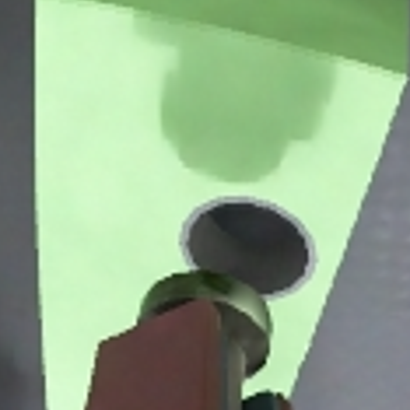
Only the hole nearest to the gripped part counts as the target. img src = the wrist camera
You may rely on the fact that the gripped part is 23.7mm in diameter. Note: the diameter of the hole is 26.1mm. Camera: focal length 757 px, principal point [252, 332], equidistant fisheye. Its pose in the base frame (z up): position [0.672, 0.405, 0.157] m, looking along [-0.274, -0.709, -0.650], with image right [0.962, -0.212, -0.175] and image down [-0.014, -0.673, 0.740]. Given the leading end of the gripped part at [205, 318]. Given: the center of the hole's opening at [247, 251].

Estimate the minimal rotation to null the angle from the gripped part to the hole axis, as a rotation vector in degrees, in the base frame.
[0, -5, 0]
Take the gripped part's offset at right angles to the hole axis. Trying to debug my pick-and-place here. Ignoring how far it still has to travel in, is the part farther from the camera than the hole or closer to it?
Closer
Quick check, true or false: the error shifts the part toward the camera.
True
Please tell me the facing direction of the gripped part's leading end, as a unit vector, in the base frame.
[-0.09, 0.01, -1.00]
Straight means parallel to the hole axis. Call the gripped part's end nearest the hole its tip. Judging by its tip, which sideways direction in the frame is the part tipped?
Left
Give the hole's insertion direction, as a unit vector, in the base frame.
[0.00, 0.00, -1.00]
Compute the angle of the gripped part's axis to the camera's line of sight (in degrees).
48
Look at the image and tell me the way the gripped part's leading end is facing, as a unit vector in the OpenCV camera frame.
[0.08, -0.74, 0.67]
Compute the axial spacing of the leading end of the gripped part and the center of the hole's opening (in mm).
27.8
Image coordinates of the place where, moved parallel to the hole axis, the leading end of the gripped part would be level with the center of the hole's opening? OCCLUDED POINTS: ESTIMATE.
[235, 220]
